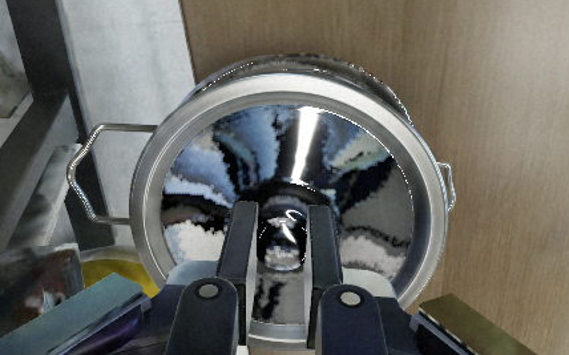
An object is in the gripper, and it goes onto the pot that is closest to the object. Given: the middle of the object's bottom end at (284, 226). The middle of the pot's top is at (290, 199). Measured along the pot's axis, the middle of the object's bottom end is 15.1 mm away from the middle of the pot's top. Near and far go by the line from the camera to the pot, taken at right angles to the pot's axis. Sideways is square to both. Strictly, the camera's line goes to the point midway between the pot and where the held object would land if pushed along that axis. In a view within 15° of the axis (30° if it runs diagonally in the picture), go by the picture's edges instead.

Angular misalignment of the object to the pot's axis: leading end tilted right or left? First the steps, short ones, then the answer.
Leading end at (284, 226)
10 mm back along its center line: (282, 243)
If it were straight, that would be at (293, 243)
The difference has a component of 9.1 px left
At about 3.35 px/mm, that's 9.1 / 3.35 = 2.7 mm
Its rear end leans asin(2.7 / 10) = 16° that way, so its leading end points right
So: Right
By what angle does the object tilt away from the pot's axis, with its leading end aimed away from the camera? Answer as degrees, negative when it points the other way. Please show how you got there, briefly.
Leading end at (284, 226)
10 mm back along its center line: (282, 243)
If it were straight, that would be at (293, 243)
The difference has a component of 4.6 px closer to the camera
At about 2.67 px/mm, that's 4.6 / 2.67 = 1.7 mm
Its rear end leans asin(1.7 / 10) = 10° that way, so its leading end points farther from the camera
So: 10
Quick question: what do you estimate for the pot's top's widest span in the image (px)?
291
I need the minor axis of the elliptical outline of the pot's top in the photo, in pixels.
244
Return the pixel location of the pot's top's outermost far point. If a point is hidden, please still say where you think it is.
(339, 291)
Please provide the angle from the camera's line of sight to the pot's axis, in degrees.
33
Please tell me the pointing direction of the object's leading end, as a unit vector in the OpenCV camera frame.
[0.09, -0.41, 0.91]
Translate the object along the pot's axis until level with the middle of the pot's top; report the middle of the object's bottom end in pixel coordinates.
(272, 203)
